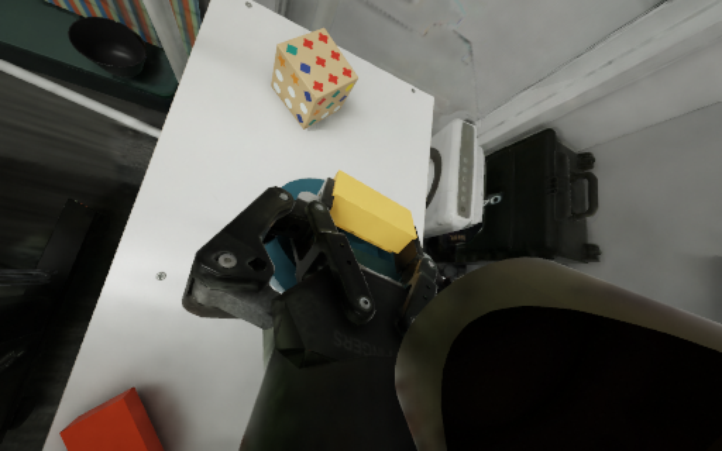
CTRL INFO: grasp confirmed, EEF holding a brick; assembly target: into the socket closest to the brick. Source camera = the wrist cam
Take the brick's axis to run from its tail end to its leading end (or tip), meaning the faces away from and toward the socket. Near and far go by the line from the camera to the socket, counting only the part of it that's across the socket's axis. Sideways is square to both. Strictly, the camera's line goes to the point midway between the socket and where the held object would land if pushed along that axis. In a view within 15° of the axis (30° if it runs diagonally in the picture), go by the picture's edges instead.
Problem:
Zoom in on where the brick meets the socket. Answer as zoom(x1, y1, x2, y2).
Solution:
zoom(290, 140, 440, 290)
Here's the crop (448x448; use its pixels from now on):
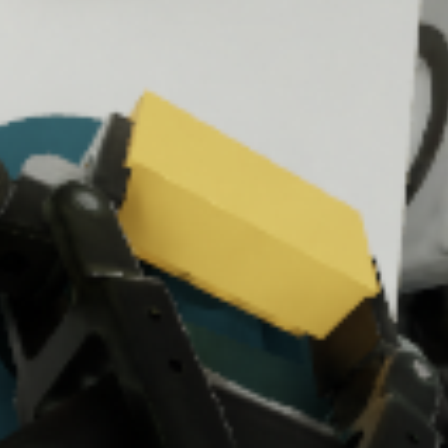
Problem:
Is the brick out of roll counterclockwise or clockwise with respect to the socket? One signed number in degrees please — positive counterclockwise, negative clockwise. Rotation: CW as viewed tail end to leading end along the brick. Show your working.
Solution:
Across its leading end, its midline runs from [99, 202] to [301, 305]
Matched to the socket, that would run from [98, 209] to [300, 296]
So it's rolled about 6° clockwise
Final answer: -6
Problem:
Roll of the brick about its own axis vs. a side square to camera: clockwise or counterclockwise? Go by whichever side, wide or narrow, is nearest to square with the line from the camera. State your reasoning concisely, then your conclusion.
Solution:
Across its leading end, its midline runs from [99, 202] to [301, 305]
Square to the camera, that would run from [113, 181] to [297, 330]
So it's rolled about 21° counterclockwise
Final answer: counterclockwise
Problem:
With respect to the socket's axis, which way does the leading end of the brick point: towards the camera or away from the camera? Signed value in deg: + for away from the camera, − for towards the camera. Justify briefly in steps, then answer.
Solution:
If it were straight, the brick would be seen about 58° from end-on
It's seen about 57° from end-on
Its tail end leans 58 - 57 = 1° towards the camera, so its leading end points away from the camera
Final answer: 1
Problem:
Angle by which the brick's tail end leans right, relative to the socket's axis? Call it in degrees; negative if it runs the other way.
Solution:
1
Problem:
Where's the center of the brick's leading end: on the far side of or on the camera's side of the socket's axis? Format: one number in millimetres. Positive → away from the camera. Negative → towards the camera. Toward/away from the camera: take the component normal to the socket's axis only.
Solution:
1.6
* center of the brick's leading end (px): [205, 256]
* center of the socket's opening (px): [190, 276]
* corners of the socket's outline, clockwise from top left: [75, 187], [286, 278], [304, 366], [64, 275]
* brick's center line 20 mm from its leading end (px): [251, 200]
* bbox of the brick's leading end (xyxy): [90, 172, 305, 341]
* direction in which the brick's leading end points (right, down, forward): [-0.53, 0.65, 0.54]
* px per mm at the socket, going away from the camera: 2.3
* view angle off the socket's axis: 56 deg
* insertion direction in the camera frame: [-0.53, 0.66, 0.53]
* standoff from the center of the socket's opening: 6.7 mm
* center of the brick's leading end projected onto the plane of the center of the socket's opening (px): [191, 273]
